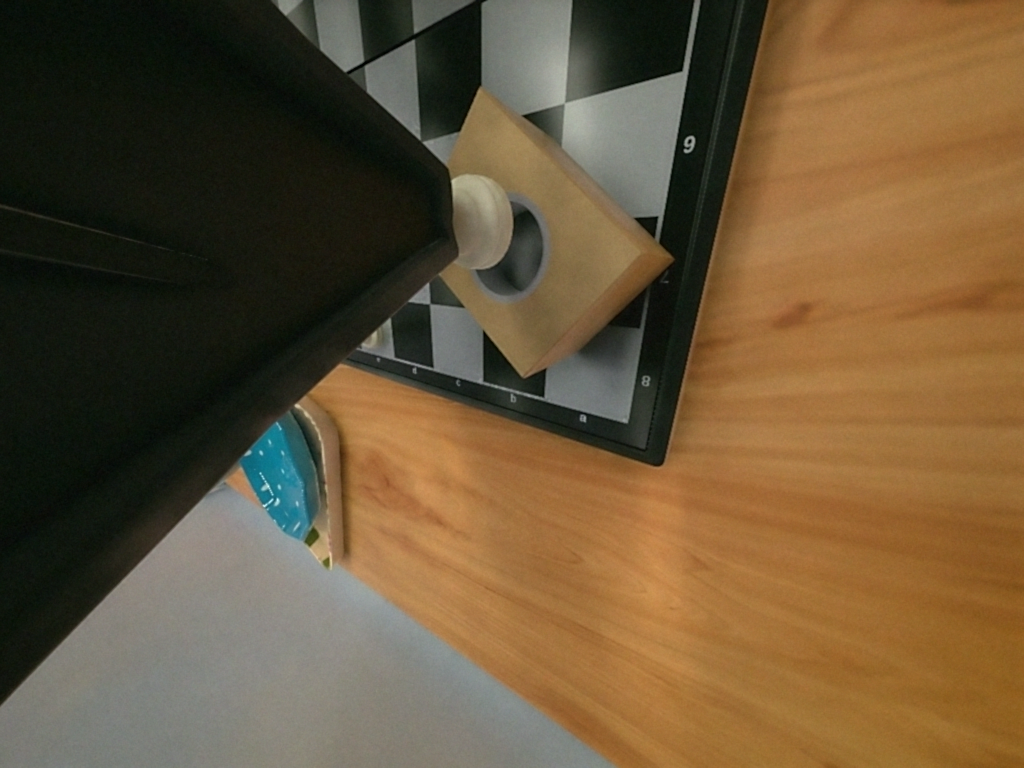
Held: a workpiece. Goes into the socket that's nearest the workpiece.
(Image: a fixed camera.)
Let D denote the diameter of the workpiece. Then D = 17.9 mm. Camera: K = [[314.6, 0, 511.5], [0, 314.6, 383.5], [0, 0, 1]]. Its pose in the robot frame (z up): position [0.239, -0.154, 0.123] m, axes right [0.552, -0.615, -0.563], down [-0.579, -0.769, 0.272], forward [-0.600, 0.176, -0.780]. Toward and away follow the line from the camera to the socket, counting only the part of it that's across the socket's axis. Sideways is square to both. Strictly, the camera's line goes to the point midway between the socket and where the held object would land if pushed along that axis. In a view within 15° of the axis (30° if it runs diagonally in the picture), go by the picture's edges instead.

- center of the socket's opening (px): (505, 250)
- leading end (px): (481, 225)
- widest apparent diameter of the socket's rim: 95 px
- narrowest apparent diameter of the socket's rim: 71 px
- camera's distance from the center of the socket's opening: 8.4 cm
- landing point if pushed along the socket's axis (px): (504, 229)
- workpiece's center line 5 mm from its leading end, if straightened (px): (465, 222)
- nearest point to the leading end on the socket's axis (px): (482, 248)
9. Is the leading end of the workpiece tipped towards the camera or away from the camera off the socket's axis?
towards
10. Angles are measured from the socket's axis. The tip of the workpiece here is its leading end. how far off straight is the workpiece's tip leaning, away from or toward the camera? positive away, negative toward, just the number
-2.4°
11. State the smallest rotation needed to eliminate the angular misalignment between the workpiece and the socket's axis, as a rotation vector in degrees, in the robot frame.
[0, 4, 0]
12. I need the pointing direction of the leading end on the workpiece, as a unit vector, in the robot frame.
[0.07, -0.01, -1.00]
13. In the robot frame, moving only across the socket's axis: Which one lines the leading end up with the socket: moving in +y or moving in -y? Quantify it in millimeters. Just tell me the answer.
3.3 mm -y
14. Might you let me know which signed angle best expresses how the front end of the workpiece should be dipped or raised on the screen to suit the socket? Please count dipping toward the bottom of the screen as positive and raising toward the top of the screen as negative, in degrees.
+3.1°
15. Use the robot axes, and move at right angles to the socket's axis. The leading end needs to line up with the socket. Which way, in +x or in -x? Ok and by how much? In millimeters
3.3 mm -x
